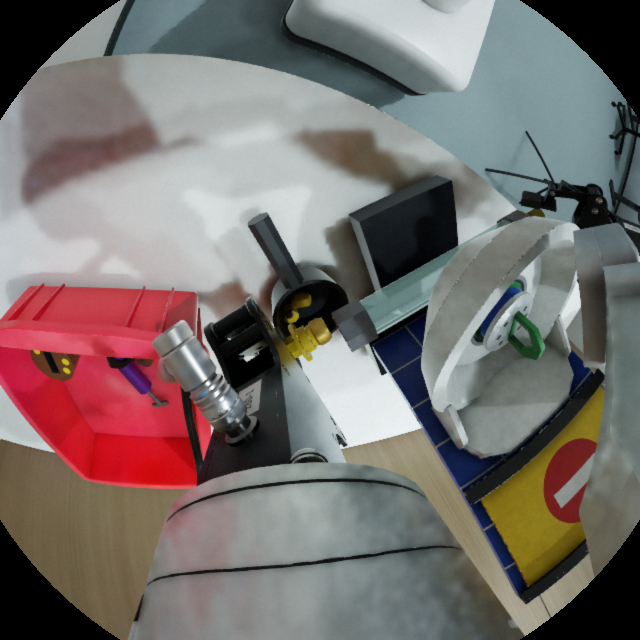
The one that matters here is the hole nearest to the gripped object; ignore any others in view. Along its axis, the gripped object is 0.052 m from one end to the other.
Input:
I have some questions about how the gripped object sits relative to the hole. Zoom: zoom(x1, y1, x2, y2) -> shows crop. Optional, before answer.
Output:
zoom(270, 270, 370, 370)
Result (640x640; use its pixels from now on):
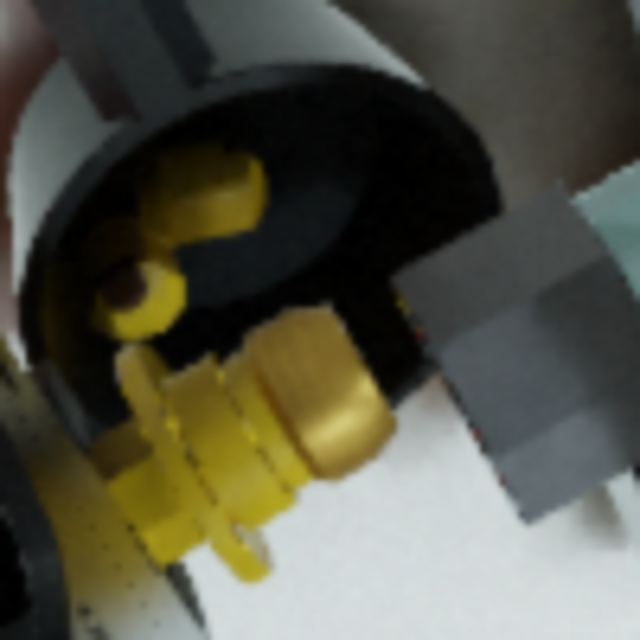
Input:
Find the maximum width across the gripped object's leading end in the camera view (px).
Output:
153
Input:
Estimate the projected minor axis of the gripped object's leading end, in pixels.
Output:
1
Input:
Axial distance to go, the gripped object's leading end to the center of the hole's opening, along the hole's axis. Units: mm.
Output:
6 mm
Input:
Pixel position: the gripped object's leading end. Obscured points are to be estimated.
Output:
[365, 365]
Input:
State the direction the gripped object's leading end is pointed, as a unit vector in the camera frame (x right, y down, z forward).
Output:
[0.87, -0.50, -0.02]
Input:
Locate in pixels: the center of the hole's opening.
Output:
[455, 401]
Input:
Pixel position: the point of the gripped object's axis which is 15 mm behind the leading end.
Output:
[241, 437]
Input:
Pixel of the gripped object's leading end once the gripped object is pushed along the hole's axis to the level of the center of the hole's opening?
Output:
[419, 335]
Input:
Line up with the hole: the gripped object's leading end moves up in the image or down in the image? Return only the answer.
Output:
Down
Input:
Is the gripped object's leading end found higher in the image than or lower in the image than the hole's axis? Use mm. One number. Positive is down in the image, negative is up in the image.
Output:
-8
